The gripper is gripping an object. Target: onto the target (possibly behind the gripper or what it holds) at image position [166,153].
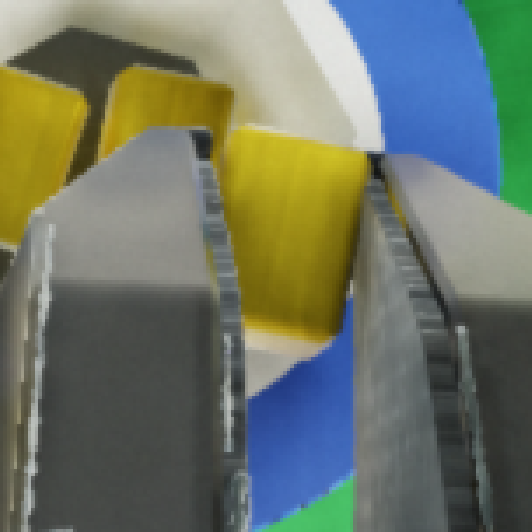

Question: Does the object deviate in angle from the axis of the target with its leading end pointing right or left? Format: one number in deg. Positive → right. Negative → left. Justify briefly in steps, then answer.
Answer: Leading end at [272, 256]
10 mm back along its center line: [289, 221]
If it were straight, that would be at [302, 247]
The difference has a component of 12.8 px left
At about 19.18 px/mm, that's 12.8 / 19.18 = 0.7 mm
Its rear end leans asin(0.7 / 10) = 4° that way, so its leading end points right
So: 4
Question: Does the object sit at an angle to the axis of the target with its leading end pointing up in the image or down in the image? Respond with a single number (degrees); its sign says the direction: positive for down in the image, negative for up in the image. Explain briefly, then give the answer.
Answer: Leading end at [272, 256]
10 mm back along its center line: [289, 221]
If it were straight, that would be at [302, 247]
The difference has a component of 26.2 px up in the image
At about 19.38 px/mm, that's 26.2 / 19.38 = 1.4 mm
Its rear end leans asin(1.4 / 10) = 8° that way, so its leading end points down in the image
So: 8
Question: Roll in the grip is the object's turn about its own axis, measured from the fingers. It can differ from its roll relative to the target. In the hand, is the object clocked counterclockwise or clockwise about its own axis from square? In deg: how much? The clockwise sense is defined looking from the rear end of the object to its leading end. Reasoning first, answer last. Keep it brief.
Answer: Across its leading end, its midline runs from [202, 241] to [341, 271]
Square in the fingers, that would run from [201, 252] to [342, 260]
So it's rolled about 9° clockwise
So: 9 deg clockwise
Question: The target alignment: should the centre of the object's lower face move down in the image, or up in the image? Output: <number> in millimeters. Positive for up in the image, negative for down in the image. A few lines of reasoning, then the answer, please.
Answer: Leading end at [272, 256], target at [166, 153]
Gap along the axis ≈ 15.5 mm
Pushed straight on, it lands at [234, 266]
Its miss has a component of 112.9 px down in the image
Scale that way ≈ 15.52 px/mm
Offset = 112.9 / 15.52 = 7.3 mm
So: 7.3
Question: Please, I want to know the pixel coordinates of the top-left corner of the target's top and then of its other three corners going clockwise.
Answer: [120, 57], [242, 81], [213, 249], [89, 226]
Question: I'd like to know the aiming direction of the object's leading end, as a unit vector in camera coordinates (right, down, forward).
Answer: [-0.02, 0.23, 0.97]
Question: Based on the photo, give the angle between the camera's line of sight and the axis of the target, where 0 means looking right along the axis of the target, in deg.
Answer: 8
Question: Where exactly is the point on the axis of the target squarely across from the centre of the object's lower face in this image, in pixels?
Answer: [195, 127]
